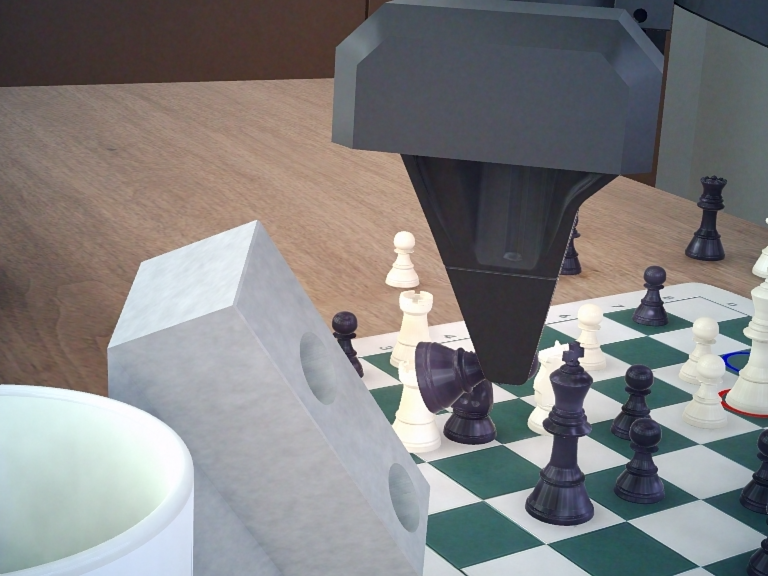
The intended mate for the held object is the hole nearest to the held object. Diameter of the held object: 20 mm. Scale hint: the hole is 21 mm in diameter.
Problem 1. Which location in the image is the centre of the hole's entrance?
[318, 368]
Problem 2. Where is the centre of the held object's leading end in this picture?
[426, 377]
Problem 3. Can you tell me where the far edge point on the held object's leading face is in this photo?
[436, 374]
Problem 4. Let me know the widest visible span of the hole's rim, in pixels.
76 px
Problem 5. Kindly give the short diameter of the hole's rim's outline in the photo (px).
30 px
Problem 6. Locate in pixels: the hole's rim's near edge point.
[303, 372]
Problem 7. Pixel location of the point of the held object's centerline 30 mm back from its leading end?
[532, 356]
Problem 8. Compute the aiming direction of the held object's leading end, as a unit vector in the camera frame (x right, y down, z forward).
[-0.93, 0.21, 0.30]
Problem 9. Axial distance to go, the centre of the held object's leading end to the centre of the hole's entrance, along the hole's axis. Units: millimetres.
26 mm
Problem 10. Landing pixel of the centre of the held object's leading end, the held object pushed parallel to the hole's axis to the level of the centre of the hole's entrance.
[341, 403]
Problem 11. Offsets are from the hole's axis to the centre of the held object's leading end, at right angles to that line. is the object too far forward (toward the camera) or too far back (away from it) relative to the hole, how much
too far back, 8 mm
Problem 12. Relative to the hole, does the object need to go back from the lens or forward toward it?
Forward toward the lens, 8 mm.
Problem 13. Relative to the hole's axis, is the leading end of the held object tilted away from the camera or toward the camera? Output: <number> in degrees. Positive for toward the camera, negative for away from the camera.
2
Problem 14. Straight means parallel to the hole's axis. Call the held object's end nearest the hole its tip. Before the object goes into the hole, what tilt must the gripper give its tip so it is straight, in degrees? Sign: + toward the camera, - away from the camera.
-2°
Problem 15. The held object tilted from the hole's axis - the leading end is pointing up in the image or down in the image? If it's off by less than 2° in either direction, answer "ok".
Up
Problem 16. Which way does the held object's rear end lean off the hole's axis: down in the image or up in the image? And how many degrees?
Down, 5°
